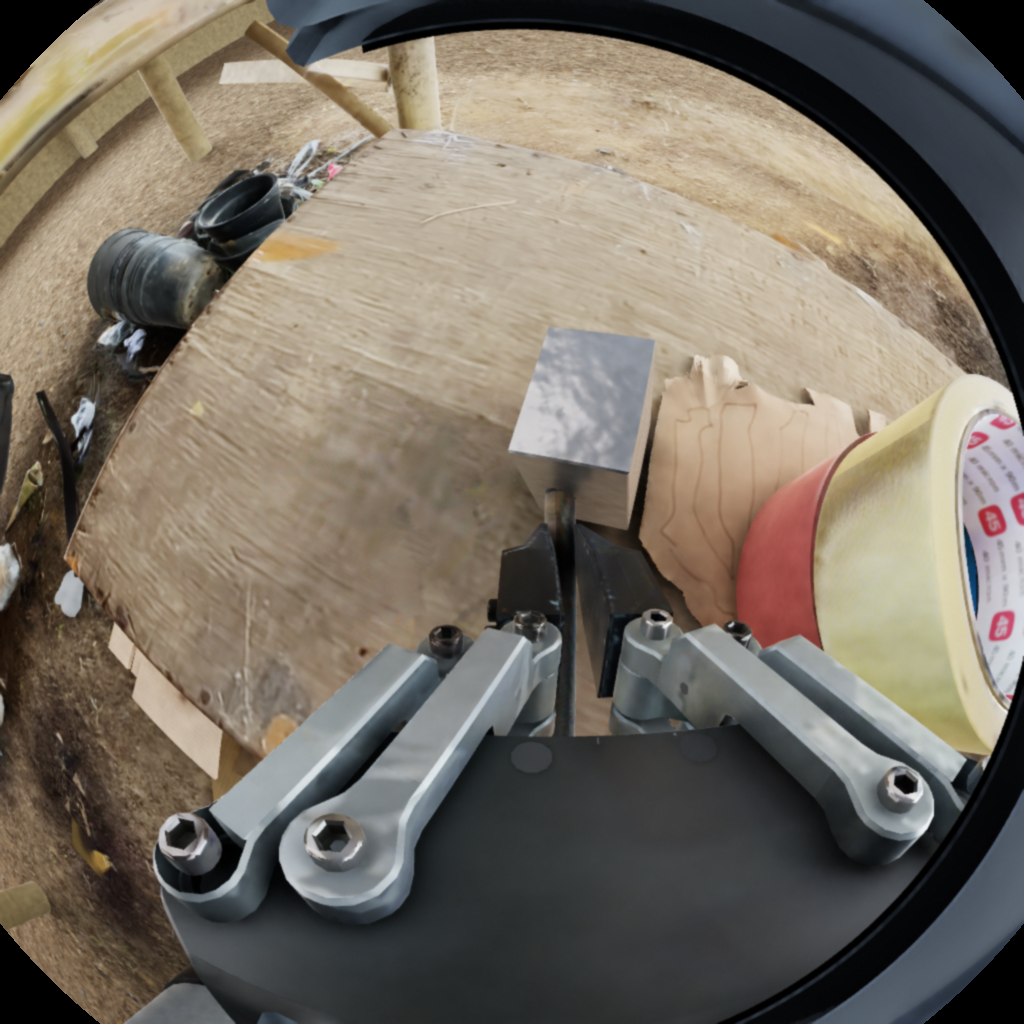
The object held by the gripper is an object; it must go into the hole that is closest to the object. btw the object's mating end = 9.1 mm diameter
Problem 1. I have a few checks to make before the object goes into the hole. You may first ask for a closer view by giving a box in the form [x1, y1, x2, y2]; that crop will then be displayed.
[480, 440, 640, 600]
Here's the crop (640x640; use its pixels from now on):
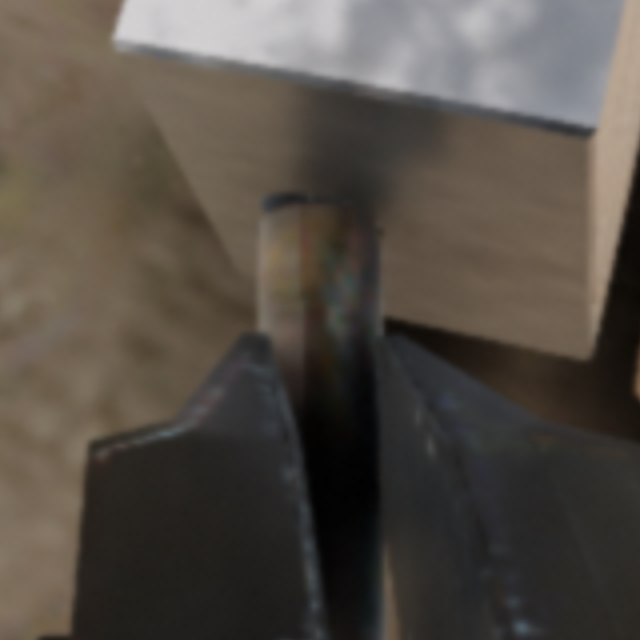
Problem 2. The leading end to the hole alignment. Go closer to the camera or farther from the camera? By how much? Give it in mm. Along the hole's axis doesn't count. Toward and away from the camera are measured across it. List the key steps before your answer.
Leading end at (319, 207), hole at (321, 218)
Gap along the axis ≈ 0.8 mm
Pushed straight in, it lands at (322, 197)
Its miss has a component of 20.4 px closer to the camera
Scale that way ≈ 4.04 px/mm
Offset = 20.4 / 4.04 = 5.0 mm
=> farther, 5.0 mm
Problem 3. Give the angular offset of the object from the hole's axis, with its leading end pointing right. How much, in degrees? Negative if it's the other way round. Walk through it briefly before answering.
Leading end at (319, 207)
20 mm back along its center line: (321, 470)
If it were straight, that would be at (248, 459)
The difference has a component of 73.0 px right
At about 13.7 px/mm, that's 73.0 / 13.7 = 5.3 mm
Its tail end leans asin(5.3 / 20) = 15° that way, so its leading end points left
=> -15
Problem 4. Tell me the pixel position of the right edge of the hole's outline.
(382, 236)
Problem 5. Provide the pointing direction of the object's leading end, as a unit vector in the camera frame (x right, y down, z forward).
[0.02, -0.97, 0.26]
